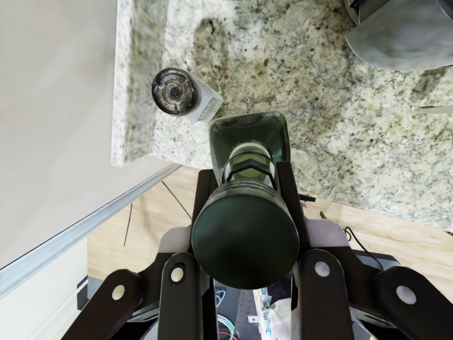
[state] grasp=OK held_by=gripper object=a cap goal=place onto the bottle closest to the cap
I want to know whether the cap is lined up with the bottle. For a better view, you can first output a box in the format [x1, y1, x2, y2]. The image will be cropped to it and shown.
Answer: [170, 140, 320, 290]
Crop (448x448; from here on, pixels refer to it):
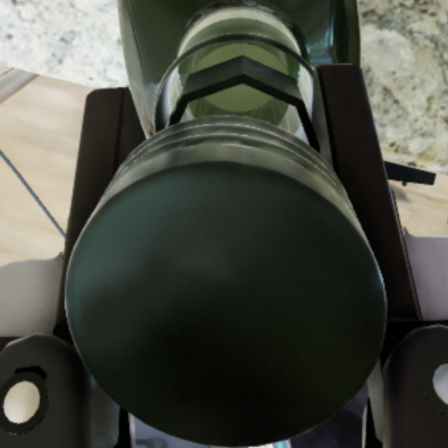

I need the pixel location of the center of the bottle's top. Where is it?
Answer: (238, 154)

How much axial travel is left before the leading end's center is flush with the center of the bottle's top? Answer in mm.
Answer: 19.7 mm

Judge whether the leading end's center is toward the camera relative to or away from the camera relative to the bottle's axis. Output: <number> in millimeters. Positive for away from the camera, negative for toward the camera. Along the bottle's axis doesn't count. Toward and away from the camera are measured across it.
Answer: 2.6

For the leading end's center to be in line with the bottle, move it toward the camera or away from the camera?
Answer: toward

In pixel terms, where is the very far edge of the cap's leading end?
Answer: (222, 341)

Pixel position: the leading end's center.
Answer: (224, 233)

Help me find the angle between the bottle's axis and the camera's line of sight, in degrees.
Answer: 22°

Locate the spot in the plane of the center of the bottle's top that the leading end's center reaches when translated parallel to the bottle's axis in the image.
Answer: (227, 169)

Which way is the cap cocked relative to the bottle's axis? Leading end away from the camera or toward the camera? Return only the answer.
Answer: away

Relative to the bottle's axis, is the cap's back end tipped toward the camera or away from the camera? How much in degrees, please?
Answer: toward, 3°

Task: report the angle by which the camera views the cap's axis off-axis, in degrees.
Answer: 27°

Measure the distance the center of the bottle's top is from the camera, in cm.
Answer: 9.0 cm

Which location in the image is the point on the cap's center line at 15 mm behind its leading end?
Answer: (220, 304)

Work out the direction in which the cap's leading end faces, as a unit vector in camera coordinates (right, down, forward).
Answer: [0.12, -0.23, 0.97]

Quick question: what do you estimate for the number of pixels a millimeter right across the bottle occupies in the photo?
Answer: 6.4

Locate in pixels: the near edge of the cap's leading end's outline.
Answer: (227, 113)

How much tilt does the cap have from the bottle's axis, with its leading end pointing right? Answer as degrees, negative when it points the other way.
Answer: 0
